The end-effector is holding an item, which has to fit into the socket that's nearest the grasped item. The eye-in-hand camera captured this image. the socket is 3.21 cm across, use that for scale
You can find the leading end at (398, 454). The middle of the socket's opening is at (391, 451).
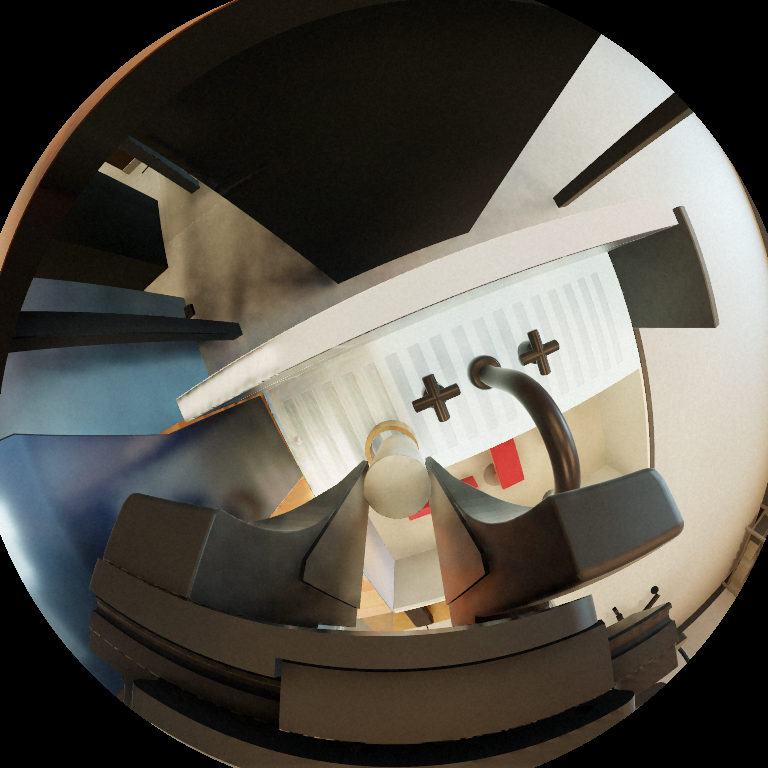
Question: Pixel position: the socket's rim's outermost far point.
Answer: (391, 470)

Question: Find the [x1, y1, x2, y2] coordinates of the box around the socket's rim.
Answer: [370, 430, 413, 470]

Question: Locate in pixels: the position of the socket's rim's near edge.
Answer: (392, 430)

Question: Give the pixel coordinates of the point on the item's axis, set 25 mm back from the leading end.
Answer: (398, 460)

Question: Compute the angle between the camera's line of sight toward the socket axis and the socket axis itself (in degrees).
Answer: 22

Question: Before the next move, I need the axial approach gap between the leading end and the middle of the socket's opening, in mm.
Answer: 4

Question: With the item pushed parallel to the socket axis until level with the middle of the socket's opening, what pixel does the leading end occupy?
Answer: (398, 451)

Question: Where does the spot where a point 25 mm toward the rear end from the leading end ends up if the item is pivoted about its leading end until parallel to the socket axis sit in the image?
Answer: (398, 468)

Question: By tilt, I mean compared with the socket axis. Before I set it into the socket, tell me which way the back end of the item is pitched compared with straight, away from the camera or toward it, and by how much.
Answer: Toward the camera by 13°

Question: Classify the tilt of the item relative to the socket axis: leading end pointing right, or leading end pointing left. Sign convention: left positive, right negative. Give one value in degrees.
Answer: -1

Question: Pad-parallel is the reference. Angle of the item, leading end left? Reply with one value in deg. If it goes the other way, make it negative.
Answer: 0
